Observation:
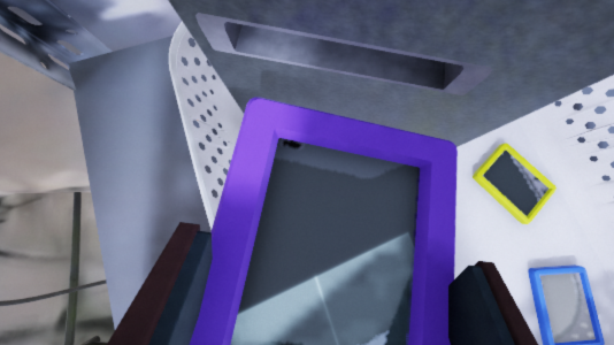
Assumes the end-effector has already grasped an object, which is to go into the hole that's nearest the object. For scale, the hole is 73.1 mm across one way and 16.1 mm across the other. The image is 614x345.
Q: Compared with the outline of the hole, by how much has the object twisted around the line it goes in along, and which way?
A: Clockwise, 7°.
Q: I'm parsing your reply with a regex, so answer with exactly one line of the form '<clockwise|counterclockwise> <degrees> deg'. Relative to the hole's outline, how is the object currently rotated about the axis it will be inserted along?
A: clockwise 7 deg
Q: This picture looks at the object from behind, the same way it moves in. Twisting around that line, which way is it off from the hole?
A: Clockwise.
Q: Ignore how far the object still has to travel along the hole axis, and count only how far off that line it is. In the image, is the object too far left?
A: No
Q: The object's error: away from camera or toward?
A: Away from the camera.
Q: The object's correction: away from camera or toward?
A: Toward the camera.
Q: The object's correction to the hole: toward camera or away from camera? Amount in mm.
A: Toward camera, 12.1 mm.
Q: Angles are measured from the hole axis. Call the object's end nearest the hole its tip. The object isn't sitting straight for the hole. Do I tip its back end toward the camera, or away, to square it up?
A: Away
